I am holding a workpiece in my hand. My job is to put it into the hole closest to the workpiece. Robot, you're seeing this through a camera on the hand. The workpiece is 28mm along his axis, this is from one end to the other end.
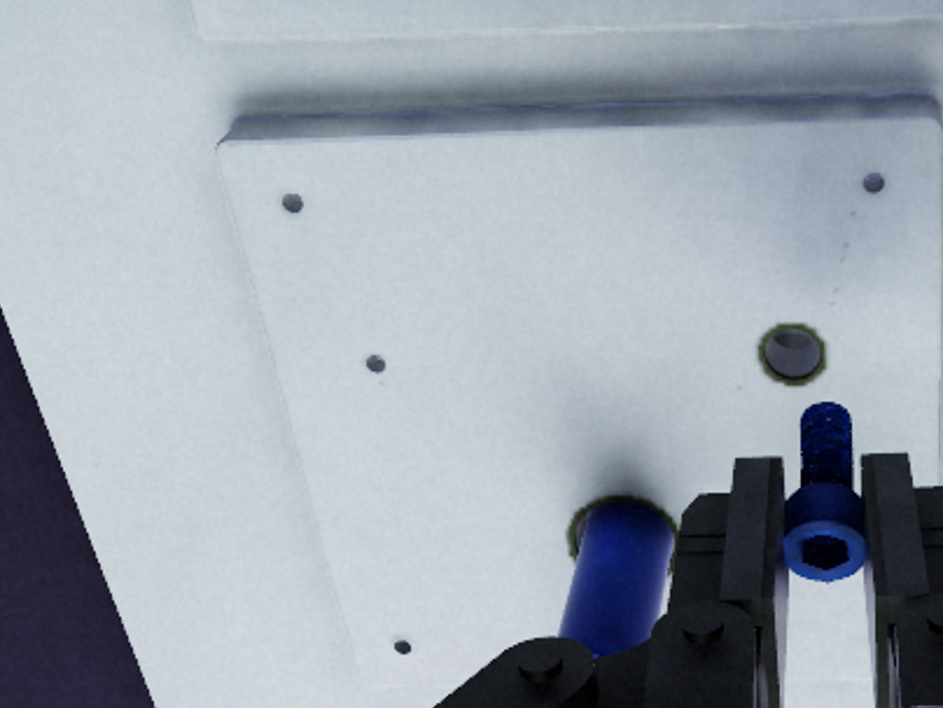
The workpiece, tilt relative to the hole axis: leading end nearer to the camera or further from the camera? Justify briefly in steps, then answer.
Leading end at (825, 418)
20 mm back along its center line: (825, 511)
If it were straight, that would be at (824, 493)
The difference has a component of 19.3 px further from the camera
At about 5.76 px/mm, that's 19.3 / 5.76 = 3.4 mm
Its tail end leans asin(3.4 / 20) = 10° that way, so its leading end points nearer to the camera
Answer: Nearer
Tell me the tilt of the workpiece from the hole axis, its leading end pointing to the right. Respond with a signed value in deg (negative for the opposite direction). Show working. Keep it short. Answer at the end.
Leading end at (825, 418)
20 mm back along its center line: (825, 511)
If it were straight, that would be at (824, 493)
The difference has a component of 1.7 px to the right
At about 7.03 px/mm, that's 1.7 / 7.03 = 0.2 mm
Its tail end leans asin(0.2 / 20) = 1° that way, so its leading end points to the left
Answer: -1
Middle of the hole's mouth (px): (793, 354)
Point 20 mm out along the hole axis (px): (789, 419)
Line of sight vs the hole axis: 29 degrees
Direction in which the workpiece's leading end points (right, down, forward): [0.03, -0.70, 0.71]
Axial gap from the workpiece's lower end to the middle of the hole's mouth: 20.0 mm
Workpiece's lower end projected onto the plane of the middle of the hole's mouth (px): (827, 354)
